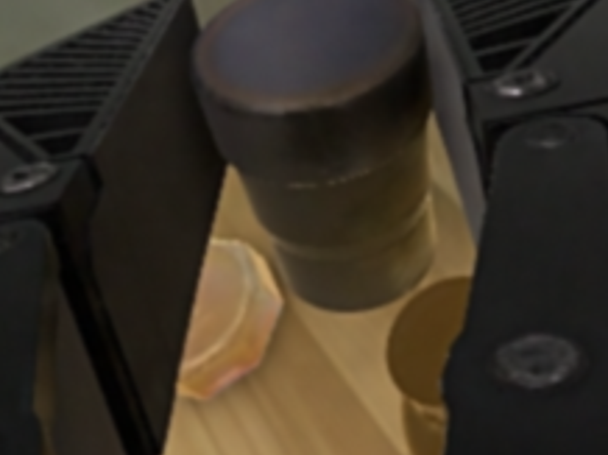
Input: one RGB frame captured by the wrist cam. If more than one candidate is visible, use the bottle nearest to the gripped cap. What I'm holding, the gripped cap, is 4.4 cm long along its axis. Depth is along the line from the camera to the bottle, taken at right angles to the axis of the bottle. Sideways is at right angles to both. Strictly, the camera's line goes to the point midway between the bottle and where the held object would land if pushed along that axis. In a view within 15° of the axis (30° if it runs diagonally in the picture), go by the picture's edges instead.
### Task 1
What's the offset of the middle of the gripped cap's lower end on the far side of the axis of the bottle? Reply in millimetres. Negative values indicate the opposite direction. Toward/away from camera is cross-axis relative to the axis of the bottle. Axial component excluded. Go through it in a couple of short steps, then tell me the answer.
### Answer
Leading end at (358, 251), bottle at (449, 339)
Gap along the axis ≈ 20.8 mm
Pushed straight on, it lands at (409, 307)
Its miss has a component of 50.2 px away from the camera
Scale that way ≈ 4.55 px/mm
Offset = 50.2 / 4.55 = 11.0 mm
Answer: 11.0

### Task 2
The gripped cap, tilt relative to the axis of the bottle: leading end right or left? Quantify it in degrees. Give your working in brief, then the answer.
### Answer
Leading end at (358, 251)
30 mm back along its center line: (322, 116)
If it were straight, that would be at (265, 150)
The difference has a component of 65.4 px right
At about 6.82 px/mm, that's 65.4 / 6.82 = 9.6 mm
Its top leans asin(9.6 / 30) = 19° that way, so its leading end points left
Answer: Left, 19°
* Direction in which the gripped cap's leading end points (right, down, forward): [0.18, 0.72, 0.67]
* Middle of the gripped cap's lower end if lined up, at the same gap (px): (399, 283)
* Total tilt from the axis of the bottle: 19°
